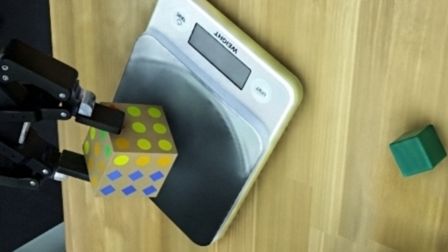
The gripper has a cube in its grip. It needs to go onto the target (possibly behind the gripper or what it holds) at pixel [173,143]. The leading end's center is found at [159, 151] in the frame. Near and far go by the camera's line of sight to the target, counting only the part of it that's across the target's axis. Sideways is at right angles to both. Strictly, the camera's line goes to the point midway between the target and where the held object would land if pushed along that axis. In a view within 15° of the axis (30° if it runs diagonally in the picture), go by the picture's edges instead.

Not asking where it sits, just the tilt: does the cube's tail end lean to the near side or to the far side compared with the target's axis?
far side
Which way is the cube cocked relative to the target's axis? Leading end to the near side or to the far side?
near side
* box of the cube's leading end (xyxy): [141, 105, 178, 197]
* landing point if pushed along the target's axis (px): [172, 143]
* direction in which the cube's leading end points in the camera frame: [0.87, 0.08, 0.49]
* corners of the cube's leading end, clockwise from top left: [162, 105], [178, 154], [156, 197], [141, 148]
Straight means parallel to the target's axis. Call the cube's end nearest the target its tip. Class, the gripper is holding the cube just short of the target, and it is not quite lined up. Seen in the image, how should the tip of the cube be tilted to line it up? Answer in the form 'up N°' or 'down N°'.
up 28°
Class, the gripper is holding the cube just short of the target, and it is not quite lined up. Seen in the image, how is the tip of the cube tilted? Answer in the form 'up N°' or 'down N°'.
down 28°
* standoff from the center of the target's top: 17.0 mm
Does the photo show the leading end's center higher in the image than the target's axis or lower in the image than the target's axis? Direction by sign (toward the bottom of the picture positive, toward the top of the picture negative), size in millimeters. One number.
0.0
